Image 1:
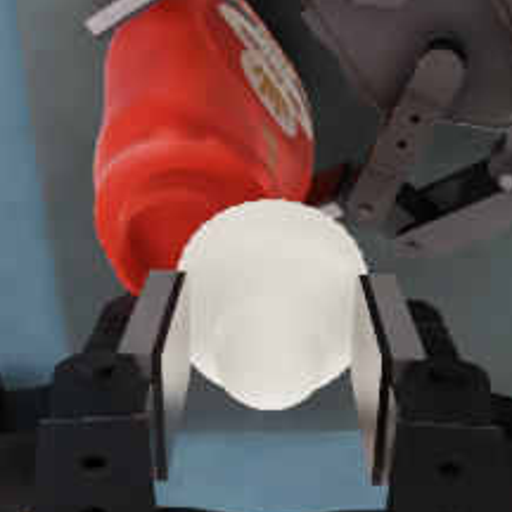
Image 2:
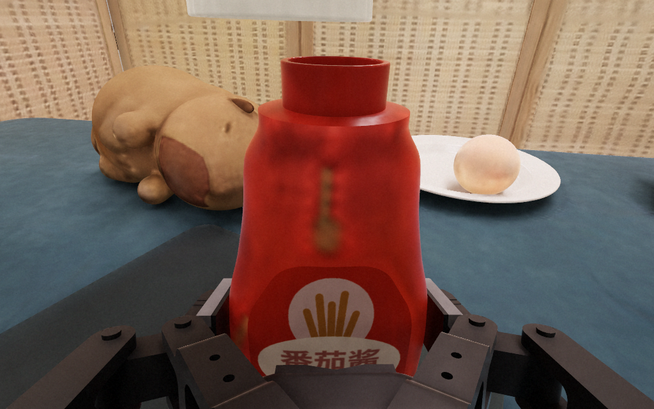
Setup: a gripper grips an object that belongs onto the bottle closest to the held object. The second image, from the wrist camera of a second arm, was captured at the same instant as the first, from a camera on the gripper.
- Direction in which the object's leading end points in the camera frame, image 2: [-0.03, 0.88, 0.48]
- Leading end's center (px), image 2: (282, 19)
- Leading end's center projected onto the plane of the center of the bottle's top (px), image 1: (272, 264)
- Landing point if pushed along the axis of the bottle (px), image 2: (284, 64)
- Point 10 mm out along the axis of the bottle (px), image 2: (336, 18)
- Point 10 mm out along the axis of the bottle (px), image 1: (175, 278)
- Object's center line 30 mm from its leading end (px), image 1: (270, 372)
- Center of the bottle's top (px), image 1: (180, 255)
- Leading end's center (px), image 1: (271, 286)
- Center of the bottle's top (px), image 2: (335, 60)
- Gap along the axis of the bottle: 9.2 mm

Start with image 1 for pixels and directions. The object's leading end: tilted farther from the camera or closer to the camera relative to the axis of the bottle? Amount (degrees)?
Farther, 0.1 degrees

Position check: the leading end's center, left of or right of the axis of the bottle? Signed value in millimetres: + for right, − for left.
19.5

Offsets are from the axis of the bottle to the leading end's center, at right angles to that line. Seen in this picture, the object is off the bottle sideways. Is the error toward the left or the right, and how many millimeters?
Toward the right, 19.5 mm
